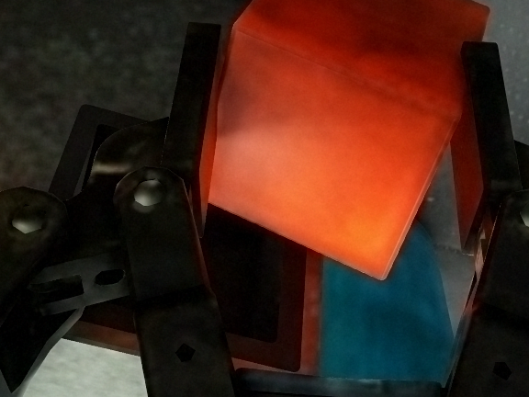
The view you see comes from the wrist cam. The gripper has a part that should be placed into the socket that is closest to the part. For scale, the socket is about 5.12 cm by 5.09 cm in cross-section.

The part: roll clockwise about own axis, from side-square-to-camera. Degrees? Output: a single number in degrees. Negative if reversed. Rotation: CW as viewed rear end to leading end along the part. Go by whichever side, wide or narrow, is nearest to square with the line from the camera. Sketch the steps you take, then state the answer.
Across its leading end, its midline runs from (227, 137) to (406, 214)
Square to the camera, that would run from (225, 141) to (407, 210)
So it's rolled about 4° clockwise
Answer: 4
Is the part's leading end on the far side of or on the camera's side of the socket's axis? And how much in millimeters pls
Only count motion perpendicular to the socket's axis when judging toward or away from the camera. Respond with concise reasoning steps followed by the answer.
Leading end at (315, 175), socket at (180, 224)
Gap along the axis ≈ 15.0 mm
Pushed straight in, it lands at (296, 215)
Its miss has a component of 54.1 px away from the camera
Scale that way ≈ 3.09 px/mm
Offset = 54.1 / 3.09 = 17.5 mm
Answer: 17.5 mm to the far side
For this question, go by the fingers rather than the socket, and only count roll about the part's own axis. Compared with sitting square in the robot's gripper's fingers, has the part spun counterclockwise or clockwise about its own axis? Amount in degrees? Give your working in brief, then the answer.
Across its leading end, its midline runs from (227, 137) to (406, 214)
Square in the fingers, that would run from (220, 155) to (408, 195)
So it's rolled about 17° clockwise
Answer: 17° clockwise
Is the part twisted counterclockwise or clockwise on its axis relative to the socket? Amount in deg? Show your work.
Across its leading end, its midline runs from (227, 137) to (406, 214)
Matched to the socket, that would run from (220, 154) to (408, 196)
So it's rolled about 16° clockwise
Answer: 16° clockwise
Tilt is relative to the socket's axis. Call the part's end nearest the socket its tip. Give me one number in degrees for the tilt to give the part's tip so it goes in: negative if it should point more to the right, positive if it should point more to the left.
+4°
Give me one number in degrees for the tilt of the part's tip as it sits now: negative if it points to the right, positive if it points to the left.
-4°
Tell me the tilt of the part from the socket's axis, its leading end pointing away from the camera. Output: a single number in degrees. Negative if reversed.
-1
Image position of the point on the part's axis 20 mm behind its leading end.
(338, 113)
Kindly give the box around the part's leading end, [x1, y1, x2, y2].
[187, 87, 424, 284]
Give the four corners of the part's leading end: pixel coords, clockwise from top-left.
(260, 87), (424, 157), (383, 284), (187, 196)
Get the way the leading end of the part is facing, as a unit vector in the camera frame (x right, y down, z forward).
[-0.26, 0.79, 0.56]
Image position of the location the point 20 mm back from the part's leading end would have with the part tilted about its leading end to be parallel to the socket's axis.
(344, 116)
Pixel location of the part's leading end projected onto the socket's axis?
(195, 181)
